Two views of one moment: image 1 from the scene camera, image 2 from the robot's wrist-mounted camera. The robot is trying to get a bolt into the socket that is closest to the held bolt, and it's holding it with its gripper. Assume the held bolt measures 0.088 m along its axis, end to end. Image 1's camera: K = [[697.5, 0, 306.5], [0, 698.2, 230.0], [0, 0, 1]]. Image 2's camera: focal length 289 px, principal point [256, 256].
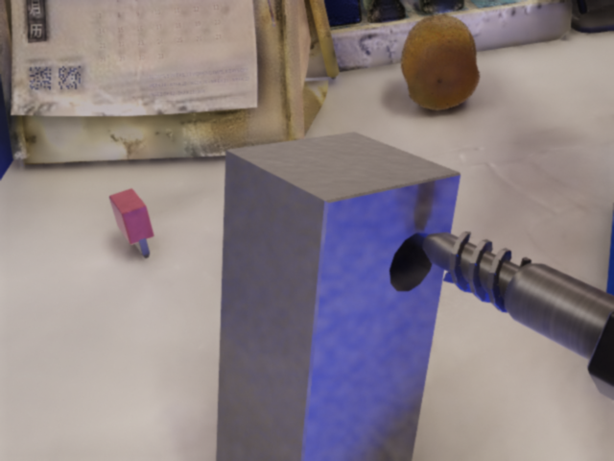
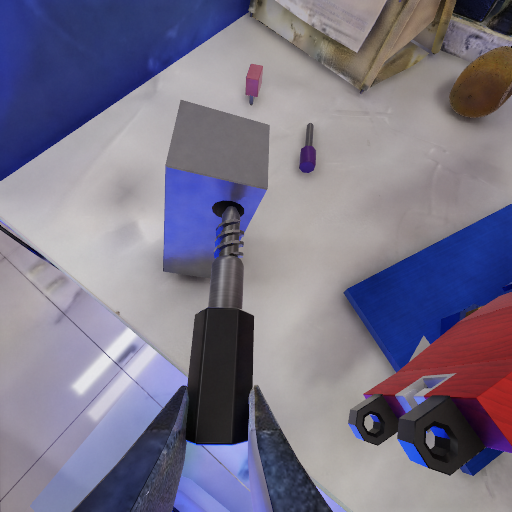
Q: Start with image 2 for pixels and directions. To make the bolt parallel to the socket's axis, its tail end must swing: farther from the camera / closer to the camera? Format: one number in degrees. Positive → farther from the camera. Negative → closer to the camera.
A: -1.0

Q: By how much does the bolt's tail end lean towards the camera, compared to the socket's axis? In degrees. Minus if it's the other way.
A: -1.0

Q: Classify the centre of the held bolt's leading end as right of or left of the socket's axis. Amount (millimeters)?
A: Right, 1 mm

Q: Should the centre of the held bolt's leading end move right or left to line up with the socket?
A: Left

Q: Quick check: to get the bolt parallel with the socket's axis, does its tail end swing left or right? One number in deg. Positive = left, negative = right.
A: 1.5

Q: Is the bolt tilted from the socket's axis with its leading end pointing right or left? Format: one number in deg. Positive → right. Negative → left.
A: -1.5

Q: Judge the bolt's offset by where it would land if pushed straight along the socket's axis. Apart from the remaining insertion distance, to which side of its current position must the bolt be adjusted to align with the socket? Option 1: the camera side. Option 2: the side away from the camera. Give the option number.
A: 2

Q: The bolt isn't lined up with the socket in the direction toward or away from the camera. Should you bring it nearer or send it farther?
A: Farther
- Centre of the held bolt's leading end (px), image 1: [427, 241]
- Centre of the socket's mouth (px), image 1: [412, 262]
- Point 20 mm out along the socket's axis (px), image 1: [478, 298]
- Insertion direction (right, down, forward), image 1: [-0.61, -0.35, 0.71]
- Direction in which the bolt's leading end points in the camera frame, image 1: [-0.63, -0.36, 0.69]
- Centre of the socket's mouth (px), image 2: [228, 210]
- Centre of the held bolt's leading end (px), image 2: [231, 208]
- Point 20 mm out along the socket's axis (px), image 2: [224, 248]
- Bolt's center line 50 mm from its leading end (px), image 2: [224, 321]
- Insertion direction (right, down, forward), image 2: [0.04, -0.90, 0.44]
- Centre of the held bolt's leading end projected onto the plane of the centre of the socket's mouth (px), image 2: [232, 202]
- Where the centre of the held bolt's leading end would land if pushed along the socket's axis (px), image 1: [418, 237]

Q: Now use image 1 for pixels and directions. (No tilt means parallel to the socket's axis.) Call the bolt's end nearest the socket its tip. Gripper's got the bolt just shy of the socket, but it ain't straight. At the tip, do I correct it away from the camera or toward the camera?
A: Away

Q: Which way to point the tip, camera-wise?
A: Away from the camera.
